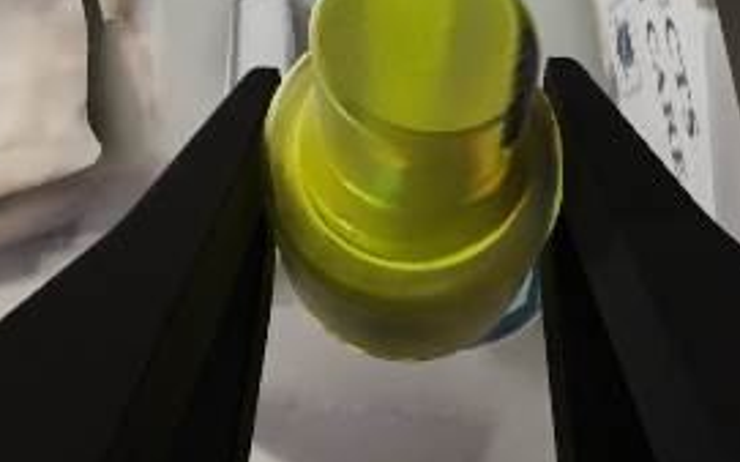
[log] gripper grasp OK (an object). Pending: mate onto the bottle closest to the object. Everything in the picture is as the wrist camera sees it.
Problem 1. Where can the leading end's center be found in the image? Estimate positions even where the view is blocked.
(404, 224)
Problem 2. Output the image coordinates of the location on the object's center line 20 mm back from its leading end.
(411, 166)
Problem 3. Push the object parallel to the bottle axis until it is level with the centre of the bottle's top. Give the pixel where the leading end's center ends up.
(403, 224)
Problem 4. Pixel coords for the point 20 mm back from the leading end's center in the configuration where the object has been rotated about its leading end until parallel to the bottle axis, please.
(405, 223)
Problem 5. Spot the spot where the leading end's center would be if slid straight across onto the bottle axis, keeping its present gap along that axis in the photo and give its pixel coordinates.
(476, 258)
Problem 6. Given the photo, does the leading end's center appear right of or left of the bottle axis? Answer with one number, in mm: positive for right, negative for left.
-8.0
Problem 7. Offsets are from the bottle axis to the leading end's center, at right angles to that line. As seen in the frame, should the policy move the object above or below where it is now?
Below
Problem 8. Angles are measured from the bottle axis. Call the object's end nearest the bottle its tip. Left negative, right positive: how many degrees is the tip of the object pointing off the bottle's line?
-2°
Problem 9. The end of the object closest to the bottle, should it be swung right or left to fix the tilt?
It should be swung right.
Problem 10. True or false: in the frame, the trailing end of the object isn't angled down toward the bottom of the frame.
True
